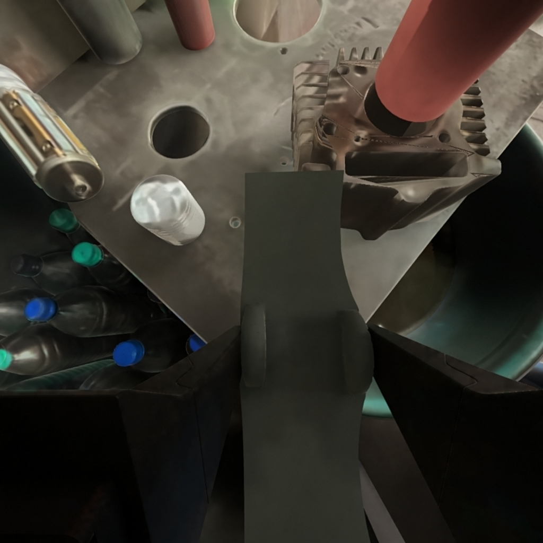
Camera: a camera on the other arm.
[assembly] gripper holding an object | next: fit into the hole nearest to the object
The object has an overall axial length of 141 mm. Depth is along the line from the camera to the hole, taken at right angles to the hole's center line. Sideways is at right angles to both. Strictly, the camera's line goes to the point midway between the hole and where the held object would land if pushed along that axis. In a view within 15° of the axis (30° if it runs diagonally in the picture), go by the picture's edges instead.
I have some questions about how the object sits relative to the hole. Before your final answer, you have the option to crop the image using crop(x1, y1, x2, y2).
crop(310, 0, 520, 210)
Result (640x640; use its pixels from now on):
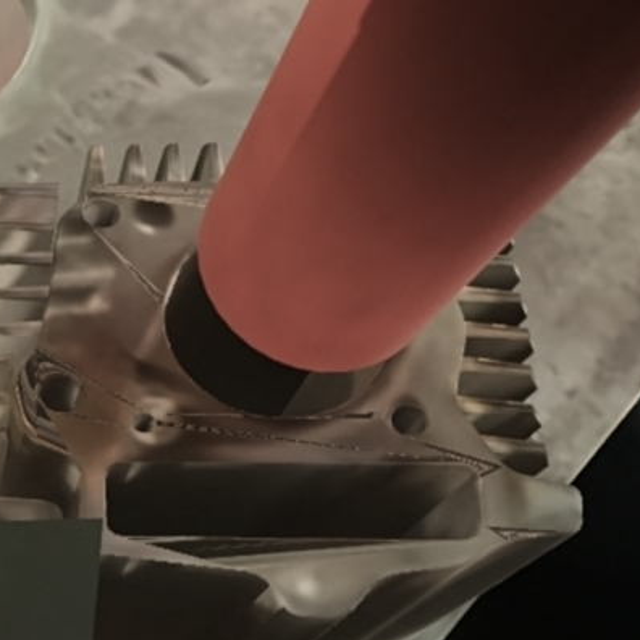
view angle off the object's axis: 51.0°

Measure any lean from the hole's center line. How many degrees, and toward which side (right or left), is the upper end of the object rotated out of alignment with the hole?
5.9° to the right

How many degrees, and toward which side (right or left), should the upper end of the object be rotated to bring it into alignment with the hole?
5.9° to the left
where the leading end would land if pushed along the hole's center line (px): (271, 338)
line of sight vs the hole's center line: 48.7°
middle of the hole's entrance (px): (278, 316)
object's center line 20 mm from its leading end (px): (397, 148)
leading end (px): (318, 258)
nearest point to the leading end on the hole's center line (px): (326, 233)

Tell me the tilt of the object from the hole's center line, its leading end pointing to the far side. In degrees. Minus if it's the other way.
1.0
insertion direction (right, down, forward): [0.03, 0.18, 0.98]
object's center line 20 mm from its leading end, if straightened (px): (386, 141)

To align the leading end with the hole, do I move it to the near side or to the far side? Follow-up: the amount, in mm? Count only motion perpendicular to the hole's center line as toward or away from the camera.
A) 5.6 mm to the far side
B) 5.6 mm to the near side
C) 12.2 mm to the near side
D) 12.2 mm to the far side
A

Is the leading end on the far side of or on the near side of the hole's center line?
near side
